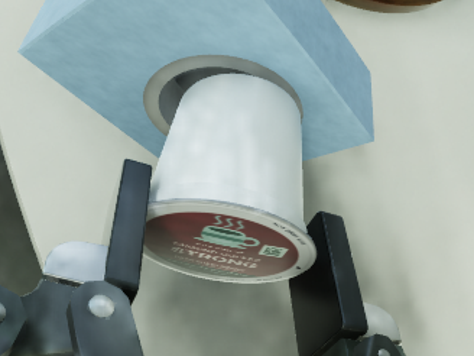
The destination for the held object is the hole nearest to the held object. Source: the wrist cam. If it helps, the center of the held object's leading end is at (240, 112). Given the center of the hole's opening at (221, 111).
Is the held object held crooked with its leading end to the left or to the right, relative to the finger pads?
right
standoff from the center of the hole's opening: 1.2 mm
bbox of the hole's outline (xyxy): [158, 66, 286, 149]
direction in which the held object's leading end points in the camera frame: [0.14, -0.85, 0.50]
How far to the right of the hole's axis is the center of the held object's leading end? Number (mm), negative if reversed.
5.5
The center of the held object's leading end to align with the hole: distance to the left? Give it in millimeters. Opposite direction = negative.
5.5
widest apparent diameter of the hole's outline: 129 px
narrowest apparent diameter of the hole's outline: 80 px
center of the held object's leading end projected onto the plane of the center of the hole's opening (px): (240, 109)
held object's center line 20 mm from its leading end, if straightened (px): (232, 168)
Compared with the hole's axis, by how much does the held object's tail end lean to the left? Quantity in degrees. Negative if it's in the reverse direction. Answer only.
1
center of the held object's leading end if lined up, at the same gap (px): (221, 115)
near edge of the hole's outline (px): (228, 67)
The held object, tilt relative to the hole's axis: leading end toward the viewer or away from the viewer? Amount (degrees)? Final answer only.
1° toward
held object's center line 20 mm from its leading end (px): (230, 168)
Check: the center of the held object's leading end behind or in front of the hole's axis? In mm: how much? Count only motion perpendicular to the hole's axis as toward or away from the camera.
2.8 mm in front
